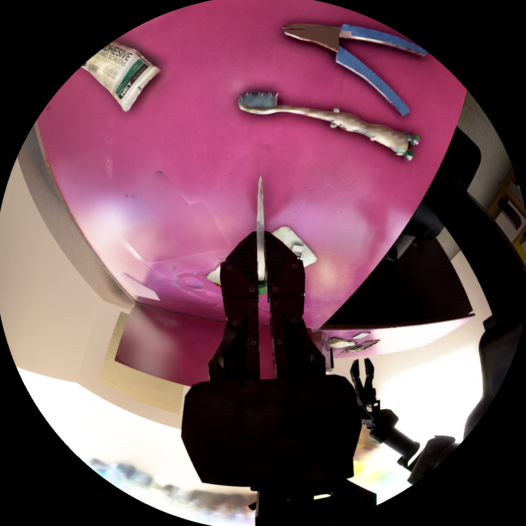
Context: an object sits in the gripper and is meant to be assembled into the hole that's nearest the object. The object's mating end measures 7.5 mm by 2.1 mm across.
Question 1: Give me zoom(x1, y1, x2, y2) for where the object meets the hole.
zoom(210, 220, 310, 320)
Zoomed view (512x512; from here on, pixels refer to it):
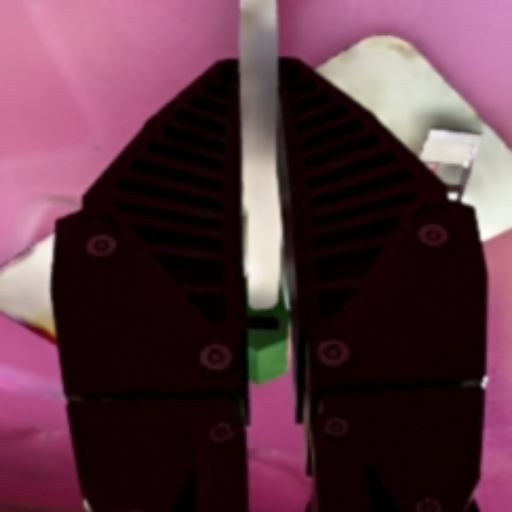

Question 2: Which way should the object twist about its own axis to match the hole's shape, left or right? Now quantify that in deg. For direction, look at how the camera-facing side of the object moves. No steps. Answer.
8° left

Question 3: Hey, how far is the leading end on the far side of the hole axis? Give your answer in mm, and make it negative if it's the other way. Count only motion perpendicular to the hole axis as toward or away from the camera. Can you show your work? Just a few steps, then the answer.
Leading end at (262, 305), hole at (260, 322)
Gap along the axis ≈ 1.5 mm
Pushed straight in, it lands at (262, 309)
Its miss has a component of 13.5 px away from the camera
Scale that way ≈ 3.33 px/mm
Offset = 13.5 / 3.33 = 4.1 mm
Final answer: 4.1

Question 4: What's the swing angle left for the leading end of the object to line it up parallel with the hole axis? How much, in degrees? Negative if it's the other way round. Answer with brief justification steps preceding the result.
Leading end at (262, 305)
50 mm back along its center line: (261, 169)
If it were straight, that would be at (261, 170)
The difference has a component of 0.1 px left
At about 4.82 px/mm, that's 0.1 / 4.82 = 0.0 mm
Its back end leans asin(0.0 / 50) = 0° that way
Final answer: 0

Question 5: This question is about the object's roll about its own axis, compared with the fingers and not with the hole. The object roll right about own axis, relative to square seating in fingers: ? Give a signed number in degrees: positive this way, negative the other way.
2

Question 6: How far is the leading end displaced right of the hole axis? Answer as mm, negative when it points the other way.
0.6

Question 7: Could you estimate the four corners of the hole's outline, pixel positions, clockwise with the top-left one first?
(242, 315), (278, 317), (277, 329), (241, 327)

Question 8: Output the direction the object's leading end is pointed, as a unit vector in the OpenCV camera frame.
[-0.01, 0.64, 0.77]

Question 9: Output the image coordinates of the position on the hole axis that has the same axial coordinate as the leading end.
(260, 319)

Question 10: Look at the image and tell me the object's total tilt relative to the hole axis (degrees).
0
